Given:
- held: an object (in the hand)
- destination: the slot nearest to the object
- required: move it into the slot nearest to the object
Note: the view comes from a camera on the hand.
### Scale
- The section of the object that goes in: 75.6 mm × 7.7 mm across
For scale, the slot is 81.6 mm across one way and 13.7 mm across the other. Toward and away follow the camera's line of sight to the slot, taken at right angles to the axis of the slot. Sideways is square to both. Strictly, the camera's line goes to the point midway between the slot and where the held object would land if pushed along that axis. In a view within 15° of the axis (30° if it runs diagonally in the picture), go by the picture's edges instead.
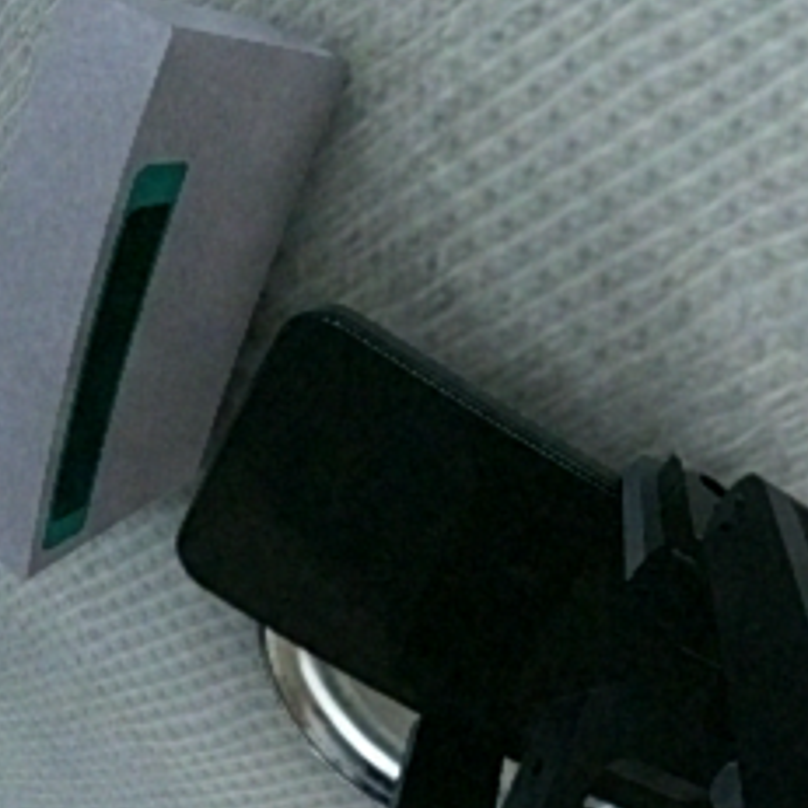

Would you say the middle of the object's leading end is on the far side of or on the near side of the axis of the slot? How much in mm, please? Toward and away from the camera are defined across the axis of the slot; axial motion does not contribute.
near side, 1.9 mm
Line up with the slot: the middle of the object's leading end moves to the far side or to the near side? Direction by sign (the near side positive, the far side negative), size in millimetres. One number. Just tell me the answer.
-1.9
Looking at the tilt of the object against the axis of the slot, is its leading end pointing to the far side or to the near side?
near side
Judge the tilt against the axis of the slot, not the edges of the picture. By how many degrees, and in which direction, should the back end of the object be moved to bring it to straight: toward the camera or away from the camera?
13°, toward the camera
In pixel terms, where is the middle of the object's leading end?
(225, 436)
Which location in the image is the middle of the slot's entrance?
(101, 376)
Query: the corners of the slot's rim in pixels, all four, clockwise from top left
(130, 207), (172, 202), (86, 505), (49, 526)
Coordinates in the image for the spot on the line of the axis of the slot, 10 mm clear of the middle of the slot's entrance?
(133, 399)
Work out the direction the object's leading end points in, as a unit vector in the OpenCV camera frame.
[-0.85, -0.53, -0.07]
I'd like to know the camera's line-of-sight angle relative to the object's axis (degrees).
82°
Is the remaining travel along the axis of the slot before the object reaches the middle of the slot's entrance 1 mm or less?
no
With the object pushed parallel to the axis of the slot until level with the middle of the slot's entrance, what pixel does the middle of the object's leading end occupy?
(109, 355)
